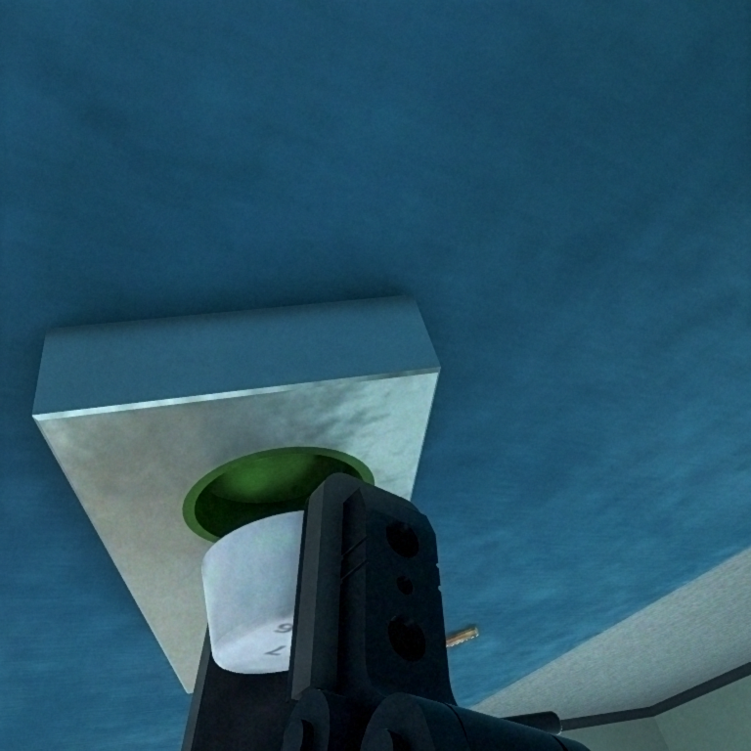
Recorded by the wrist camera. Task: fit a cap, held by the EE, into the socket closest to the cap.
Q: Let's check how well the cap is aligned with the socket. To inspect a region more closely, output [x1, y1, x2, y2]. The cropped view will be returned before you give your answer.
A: [130, 420, 430, 720]
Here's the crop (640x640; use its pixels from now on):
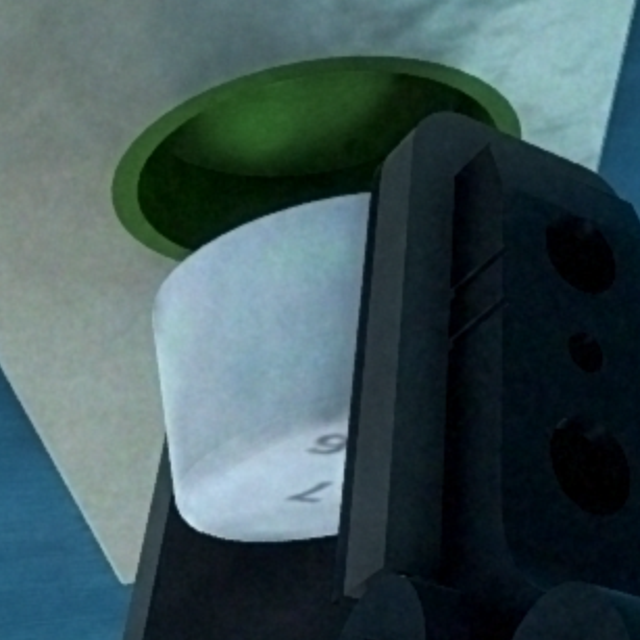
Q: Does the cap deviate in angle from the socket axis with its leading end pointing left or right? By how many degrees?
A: Left, 2°
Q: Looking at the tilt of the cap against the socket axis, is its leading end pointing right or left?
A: Left
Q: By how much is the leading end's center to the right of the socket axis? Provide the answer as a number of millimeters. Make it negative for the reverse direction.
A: 0
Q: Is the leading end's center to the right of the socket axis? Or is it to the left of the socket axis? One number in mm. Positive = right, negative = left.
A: 0
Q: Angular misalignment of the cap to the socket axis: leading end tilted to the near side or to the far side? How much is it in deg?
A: Near side, 1°
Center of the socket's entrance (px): (324, 175)
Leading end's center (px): (334, 281)
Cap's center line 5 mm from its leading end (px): (343, 333)
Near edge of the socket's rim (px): (310, 75)
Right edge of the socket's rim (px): (500, 145)
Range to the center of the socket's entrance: 13.2 cm
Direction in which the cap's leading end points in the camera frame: [-0.25, -0.75, 0.61]
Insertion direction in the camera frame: [-0.22, -0.74, 0.63]
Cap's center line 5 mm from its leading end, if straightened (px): (341, 333)
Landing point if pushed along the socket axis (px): (319, 174)
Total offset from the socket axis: 1 mm
